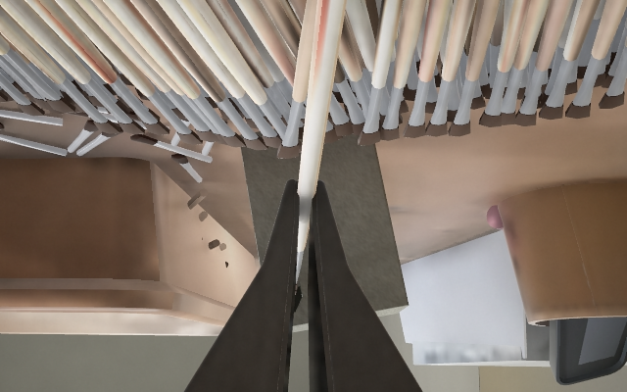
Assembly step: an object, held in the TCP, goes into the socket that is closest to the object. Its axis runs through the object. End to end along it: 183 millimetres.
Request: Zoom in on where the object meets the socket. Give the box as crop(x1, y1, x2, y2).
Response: crop(240, 240, 340, 340)
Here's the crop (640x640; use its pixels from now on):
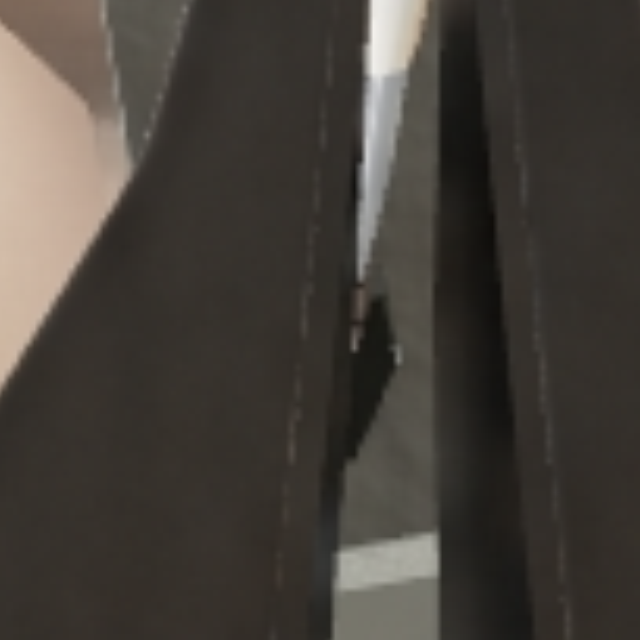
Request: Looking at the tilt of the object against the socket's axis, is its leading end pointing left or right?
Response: left
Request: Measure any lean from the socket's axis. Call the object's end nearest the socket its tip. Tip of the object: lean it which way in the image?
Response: Right
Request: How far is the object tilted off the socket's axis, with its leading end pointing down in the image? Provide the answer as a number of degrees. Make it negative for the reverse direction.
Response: 9.4
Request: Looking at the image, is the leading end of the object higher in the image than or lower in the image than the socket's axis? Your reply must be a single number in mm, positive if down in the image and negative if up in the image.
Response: -2.5
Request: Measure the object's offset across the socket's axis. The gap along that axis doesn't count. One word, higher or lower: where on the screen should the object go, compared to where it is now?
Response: lower
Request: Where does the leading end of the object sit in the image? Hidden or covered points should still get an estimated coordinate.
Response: (345, 298)
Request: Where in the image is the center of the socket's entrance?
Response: (337, 362)
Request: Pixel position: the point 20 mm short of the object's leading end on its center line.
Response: (360, 183)
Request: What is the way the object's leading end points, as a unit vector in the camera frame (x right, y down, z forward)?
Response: [-0.06, 0.39, 0.92]
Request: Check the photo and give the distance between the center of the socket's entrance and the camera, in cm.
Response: 26.0 cm
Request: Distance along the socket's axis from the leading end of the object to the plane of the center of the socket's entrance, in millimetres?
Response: Can't tell exactly when looking along the axis: roughly 0 to 25 mm. A look from the side would settle it.
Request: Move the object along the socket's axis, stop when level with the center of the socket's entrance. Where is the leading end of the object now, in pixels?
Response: (347, 316)
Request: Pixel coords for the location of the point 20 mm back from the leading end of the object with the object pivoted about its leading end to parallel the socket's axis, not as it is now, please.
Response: (338, 250)
